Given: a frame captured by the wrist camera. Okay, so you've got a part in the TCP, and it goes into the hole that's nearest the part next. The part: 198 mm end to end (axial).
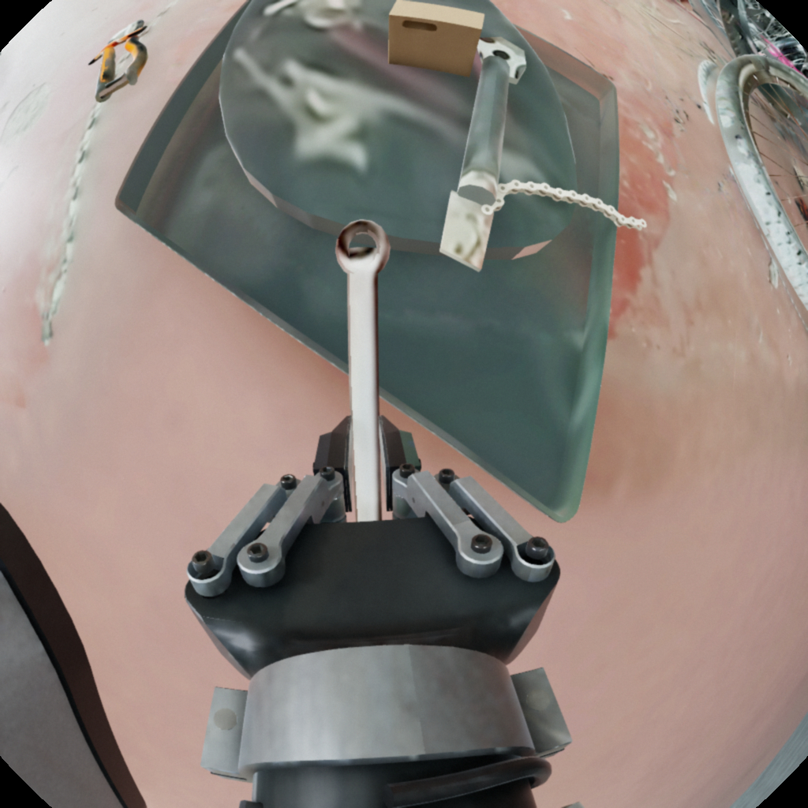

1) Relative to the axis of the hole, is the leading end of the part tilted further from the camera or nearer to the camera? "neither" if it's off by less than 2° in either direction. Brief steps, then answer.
If it were straight, the part would be seen about 63° from end-on
It's seen about 74° from end-on
Its rear end leans 74 - 63 = 11° further from the camera, so its leading end points nearer to the camera
=> Nearer
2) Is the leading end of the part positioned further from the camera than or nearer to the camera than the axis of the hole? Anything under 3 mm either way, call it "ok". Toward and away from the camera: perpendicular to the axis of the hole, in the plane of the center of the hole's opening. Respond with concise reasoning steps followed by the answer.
Leading end at (362, 219), hole at (419, 25)
Gap along the axis ≈ 202.2 mm
Pushed straight in, it lands at (430, 14)
Its miss has a component of 14.1 px nearer to the camera
Scale that way ≈ 0.97 px/mm
Offset = 14.1 / 0.97 = 14.5 mm
=> Nearer
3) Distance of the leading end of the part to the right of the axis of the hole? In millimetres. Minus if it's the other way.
+4.6
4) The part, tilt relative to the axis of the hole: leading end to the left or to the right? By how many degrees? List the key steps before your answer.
Leading end at (362, 219)
50 mm back along its center line: (362, 320)
If it were straight, that would be at (337, 316)
The difference has a component of 25.6 px to the right
At about 2.15 px/mm, that's 25.6 / 2.15 = 11.9 mm
Its rear end leans asin(11.9 / 50) = 14° that way, so its leading end points to the left
=> 14° left
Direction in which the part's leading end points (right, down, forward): [0.00, -0.97, -0.23]
